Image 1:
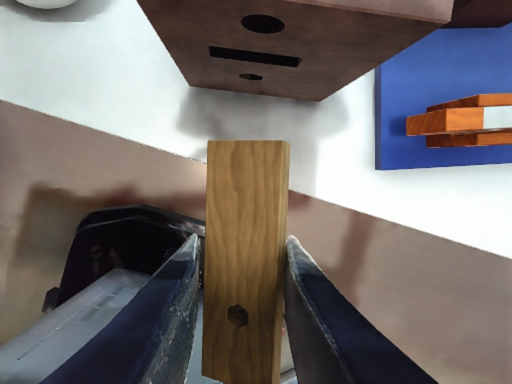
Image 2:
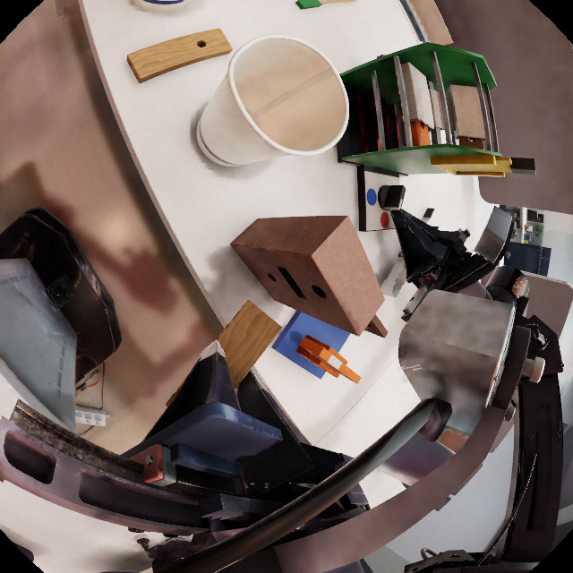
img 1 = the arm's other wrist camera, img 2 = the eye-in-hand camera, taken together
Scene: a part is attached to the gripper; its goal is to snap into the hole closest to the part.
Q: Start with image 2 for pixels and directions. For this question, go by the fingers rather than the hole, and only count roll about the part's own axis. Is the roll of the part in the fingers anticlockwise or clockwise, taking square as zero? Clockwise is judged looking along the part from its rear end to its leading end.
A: Anticlockwise
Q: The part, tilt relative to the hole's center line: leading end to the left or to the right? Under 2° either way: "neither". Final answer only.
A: Left
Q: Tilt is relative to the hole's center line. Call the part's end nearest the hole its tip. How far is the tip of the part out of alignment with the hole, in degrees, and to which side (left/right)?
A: 4 degrees, left
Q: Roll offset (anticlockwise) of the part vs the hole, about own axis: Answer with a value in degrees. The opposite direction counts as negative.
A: +27
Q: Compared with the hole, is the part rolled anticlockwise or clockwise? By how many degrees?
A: Anticlockwise, 27°
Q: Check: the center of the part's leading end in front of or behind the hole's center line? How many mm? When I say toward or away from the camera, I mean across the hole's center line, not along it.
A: Behind, 0.5 mm
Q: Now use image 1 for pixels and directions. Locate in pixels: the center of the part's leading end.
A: [248, 141]
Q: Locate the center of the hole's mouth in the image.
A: [255, 57]
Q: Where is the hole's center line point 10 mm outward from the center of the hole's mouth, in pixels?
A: [251, 90]
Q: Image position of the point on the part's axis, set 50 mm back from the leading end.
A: [242, 293]
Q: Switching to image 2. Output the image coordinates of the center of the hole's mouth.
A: [292, 283]
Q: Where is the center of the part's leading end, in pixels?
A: [264, 313]
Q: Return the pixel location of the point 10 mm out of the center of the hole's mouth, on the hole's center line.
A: [281, 294]
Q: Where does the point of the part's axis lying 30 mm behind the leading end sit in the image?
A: [233, 353]
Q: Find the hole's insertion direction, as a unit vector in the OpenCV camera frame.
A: [0.65, -0.70, 0.30]
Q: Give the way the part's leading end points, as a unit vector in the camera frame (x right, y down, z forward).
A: [0.59, -0.75, 0.29]
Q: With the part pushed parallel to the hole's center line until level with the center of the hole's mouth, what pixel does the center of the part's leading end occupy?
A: [292, 283]
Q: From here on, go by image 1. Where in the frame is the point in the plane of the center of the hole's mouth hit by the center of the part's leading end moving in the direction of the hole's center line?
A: [256, 57]
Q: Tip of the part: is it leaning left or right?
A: Left.
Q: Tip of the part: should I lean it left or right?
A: Right.
